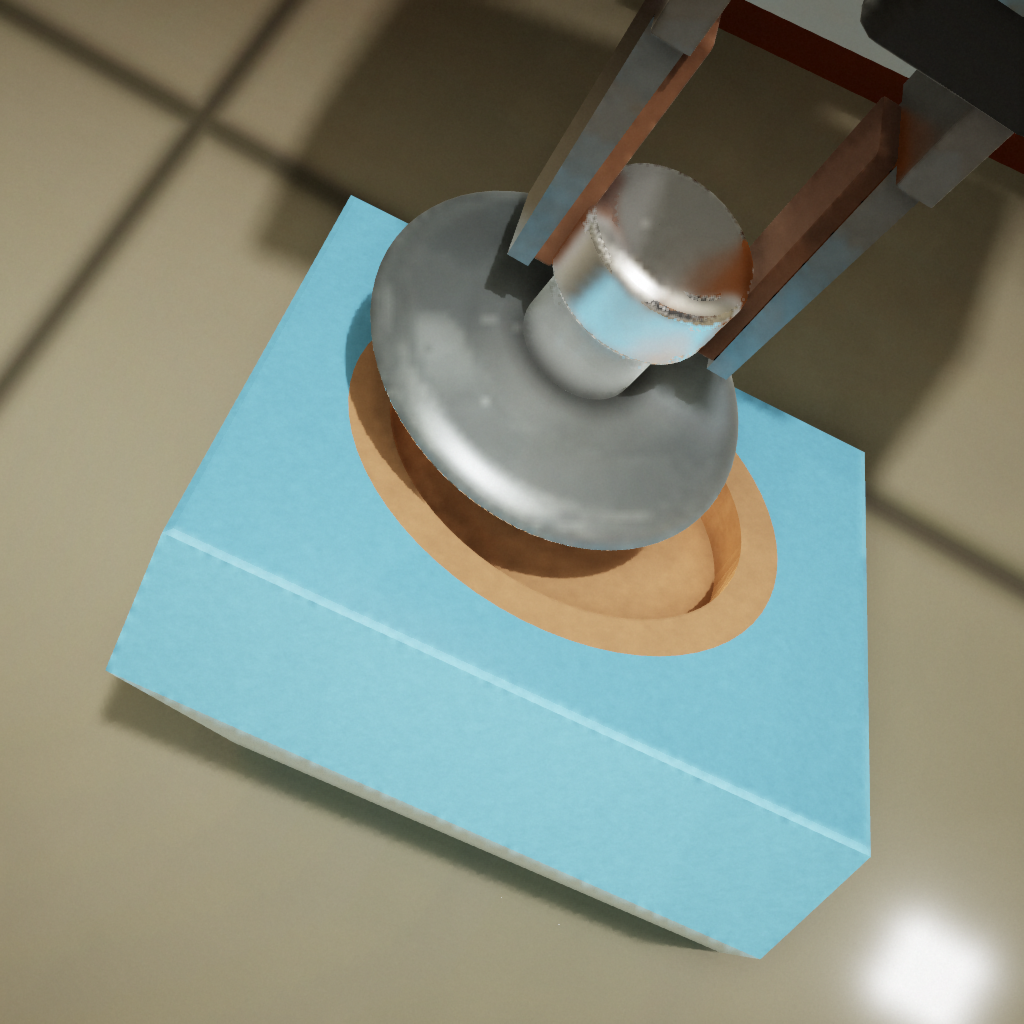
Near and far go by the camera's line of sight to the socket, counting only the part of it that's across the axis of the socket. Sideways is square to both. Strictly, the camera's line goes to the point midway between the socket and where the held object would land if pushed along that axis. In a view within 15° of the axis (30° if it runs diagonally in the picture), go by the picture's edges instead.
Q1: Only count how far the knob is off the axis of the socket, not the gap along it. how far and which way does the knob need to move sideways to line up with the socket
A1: 11 mm right

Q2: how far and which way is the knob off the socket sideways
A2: 11 mm left

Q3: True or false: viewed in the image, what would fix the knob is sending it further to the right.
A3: True

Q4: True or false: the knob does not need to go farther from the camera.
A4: False

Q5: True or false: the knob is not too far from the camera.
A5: True

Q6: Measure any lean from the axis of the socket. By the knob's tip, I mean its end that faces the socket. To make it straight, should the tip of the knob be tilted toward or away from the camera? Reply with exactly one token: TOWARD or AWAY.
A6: TOWARD

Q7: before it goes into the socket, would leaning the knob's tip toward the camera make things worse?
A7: no

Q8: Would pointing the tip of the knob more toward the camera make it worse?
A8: No

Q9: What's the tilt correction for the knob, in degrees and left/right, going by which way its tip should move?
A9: 8° right
